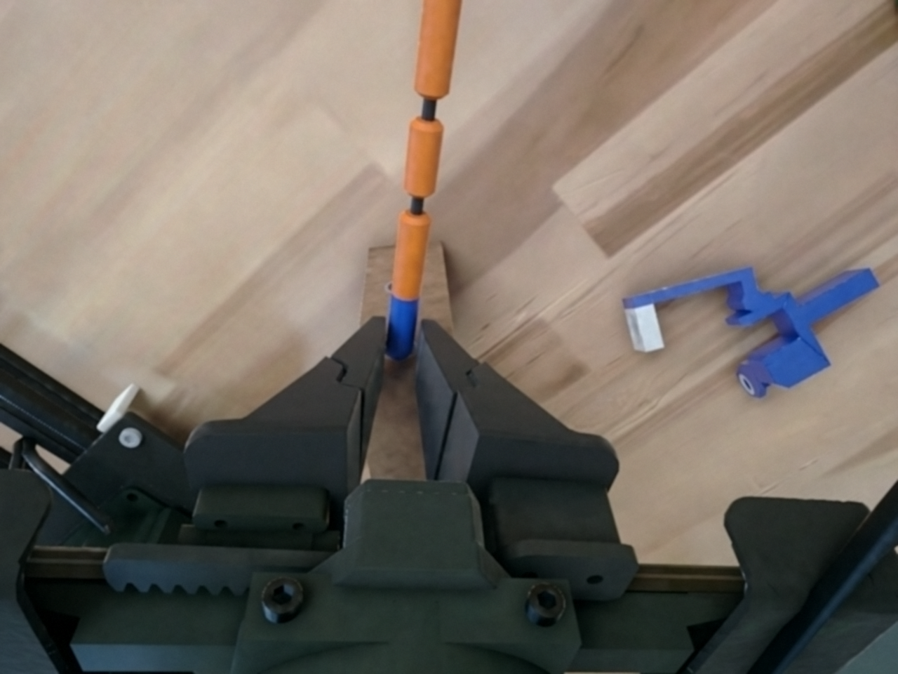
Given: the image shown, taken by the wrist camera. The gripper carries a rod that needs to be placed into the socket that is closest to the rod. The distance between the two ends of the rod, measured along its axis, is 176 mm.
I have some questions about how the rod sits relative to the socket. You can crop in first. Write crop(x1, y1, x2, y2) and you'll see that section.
crop(310, 280, 440, 410)
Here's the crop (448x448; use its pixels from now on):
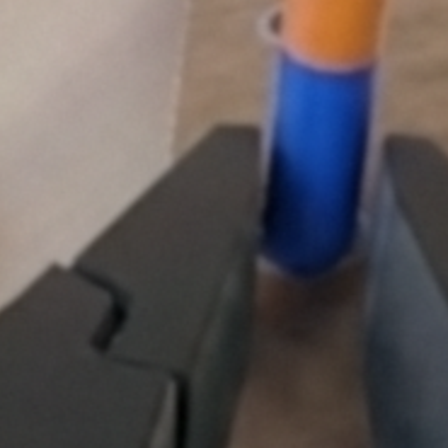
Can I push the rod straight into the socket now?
Not yet. Swing the rod's back end 12° left and 9° farther from the camera, pivoting on its leading end. Shift the rod 1 mm right and 7 mm farther from the camera. Then slide it straight in.
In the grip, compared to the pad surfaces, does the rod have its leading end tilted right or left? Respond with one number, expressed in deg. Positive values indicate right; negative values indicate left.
0
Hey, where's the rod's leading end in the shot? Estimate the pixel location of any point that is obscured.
[303, 269]
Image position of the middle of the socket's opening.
[310, 238]
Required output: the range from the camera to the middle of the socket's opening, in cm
20.0 cm
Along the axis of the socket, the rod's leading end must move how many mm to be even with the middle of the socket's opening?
1 mm
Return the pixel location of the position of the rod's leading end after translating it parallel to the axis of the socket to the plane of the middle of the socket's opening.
[305, 280]
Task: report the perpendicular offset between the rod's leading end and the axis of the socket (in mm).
7
